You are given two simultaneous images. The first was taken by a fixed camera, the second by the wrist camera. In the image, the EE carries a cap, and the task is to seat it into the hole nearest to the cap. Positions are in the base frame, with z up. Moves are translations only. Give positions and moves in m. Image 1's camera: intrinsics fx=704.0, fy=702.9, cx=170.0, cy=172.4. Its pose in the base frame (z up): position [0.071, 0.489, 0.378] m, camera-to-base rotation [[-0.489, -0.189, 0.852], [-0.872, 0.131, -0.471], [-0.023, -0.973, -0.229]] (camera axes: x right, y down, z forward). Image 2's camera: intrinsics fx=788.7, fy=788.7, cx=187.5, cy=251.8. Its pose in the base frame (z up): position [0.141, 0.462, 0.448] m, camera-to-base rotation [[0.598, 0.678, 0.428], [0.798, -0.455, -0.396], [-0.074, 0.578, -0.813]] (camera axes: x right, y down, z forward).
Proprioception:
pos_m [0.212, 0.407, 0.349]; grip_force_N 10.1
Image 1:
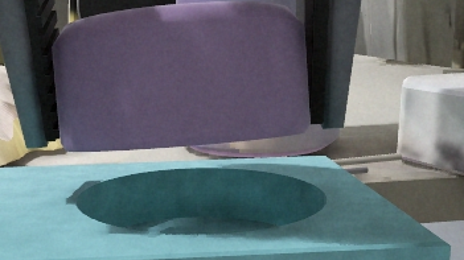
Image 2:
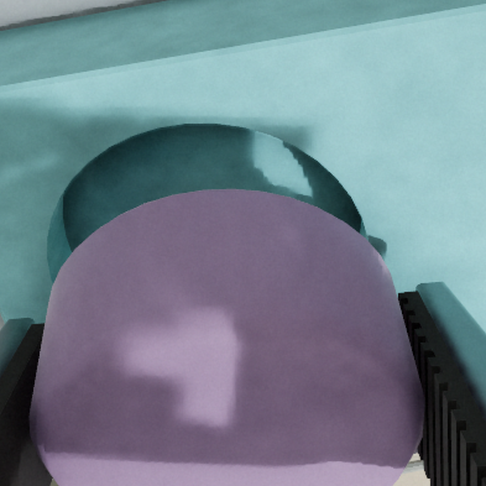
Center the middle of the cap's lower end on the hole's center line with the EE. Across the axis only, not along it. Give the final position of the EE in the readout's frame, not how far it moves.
[0.210, 0.405, 0.349]
